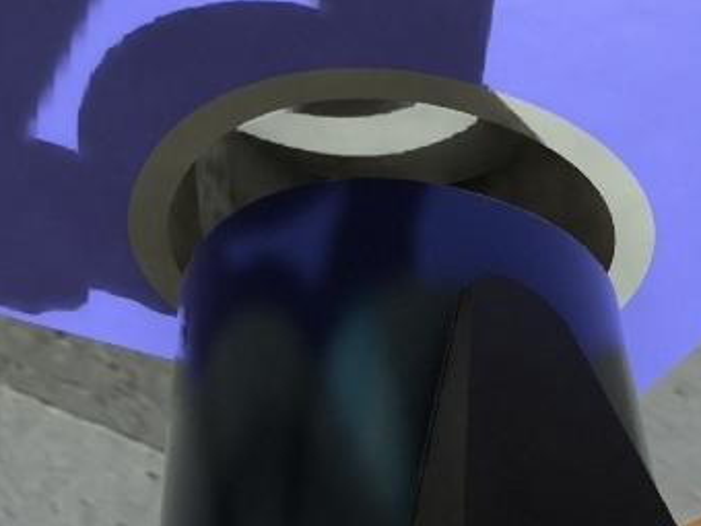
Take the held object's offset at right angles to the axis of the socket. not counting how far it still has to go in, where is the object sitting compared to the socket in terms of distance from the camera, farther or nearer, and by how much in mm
nearer, 2 mm
